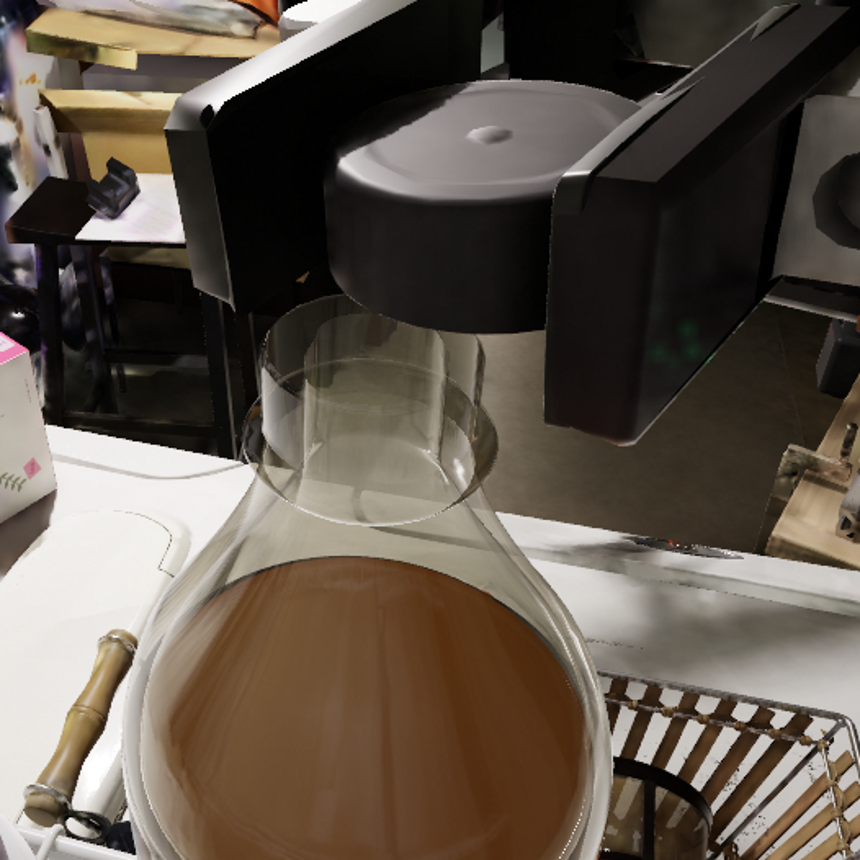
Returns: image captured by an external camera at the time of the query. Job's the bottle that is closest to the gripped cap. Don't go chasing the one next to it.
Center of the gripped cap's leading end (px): (487, 249)
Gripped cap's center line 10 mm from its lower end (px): (489, 150)
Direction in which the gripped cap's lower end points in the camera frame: [0.14, 0.82, 0.56]
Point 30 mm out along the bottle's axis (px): (376, 67)
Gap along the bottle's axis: 1.40 cm
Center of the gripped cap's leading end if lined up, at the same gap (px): (373, 226)
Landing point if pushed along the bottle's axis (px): (476, 371)
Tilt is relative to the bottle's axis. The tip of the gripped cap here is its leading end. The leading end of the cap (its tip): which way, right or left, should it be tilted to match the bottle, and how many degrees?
Left, 4°
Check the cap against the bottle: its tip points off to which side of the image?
Right
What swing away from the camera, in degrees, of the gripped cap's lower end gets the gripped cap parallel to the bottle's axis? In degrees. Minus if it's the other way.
-1
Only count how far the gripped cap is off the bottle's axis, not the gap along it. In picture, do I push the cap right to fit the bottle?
No
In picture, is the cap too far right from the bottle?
Yes
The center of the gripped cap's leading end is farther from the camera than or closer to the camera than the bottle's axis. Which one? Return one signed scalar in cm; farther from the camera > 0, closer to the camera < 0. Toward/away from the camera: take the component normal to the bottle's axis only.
-0.44
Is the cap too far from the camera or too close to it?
Too close to the camera, by 4.4 mm.
